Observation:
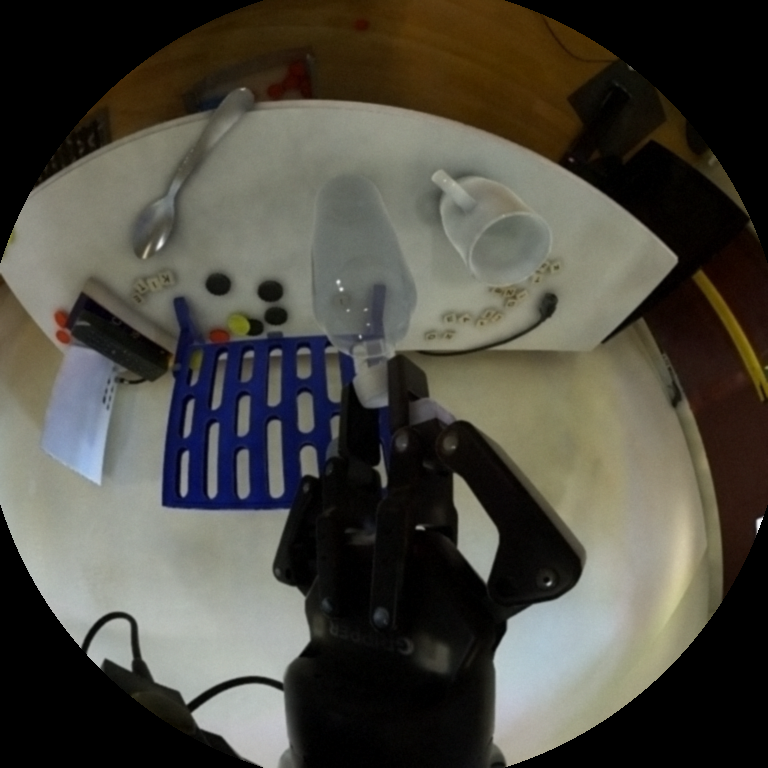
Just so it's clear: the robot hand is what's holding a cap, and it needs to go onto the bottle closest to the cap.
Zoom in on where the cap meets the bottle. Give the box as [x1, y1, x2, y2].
[330, 320, 430, 420]
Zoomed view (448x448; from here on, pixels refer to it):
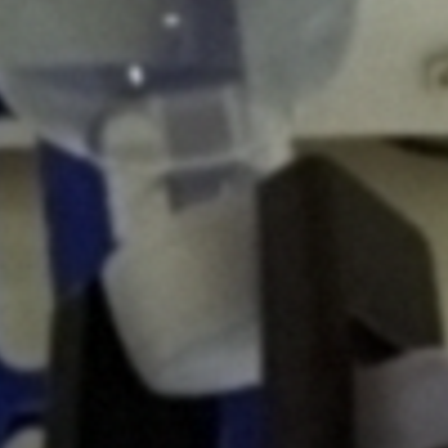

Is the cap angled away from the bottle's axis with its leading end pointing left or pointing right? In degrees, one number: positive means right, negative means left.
-6

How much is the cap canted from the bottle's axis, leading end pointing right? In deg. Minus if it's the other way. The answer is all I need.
-6

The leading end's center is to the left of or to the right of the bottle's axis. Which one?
right

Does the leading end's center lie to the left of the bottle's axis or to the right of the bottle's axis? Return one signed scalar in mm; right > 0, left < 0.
1.6

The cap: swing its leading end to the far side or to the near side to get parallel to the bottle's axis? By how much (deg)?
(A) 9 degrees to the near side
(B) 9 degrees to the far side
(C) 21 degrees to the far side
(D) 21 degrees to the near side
B

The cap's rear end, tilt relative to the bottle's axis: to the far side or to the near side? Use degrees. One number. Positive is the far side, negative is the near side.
9
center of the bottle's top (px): (204, 210)
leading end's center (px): (224, 246)
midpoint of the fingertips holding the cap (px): (236, 267)
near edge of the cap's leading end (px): (218, 196)
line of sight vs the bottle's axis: 59 degrees
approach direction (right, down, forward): [-0.16, -0.87, 0.46]
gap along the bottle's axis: 5.2 mm
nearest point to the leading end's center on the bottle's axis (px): (211, 250)
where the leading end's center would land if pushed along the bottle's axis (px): (217, 206)
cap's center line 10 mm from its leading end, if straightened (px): (239, 326)
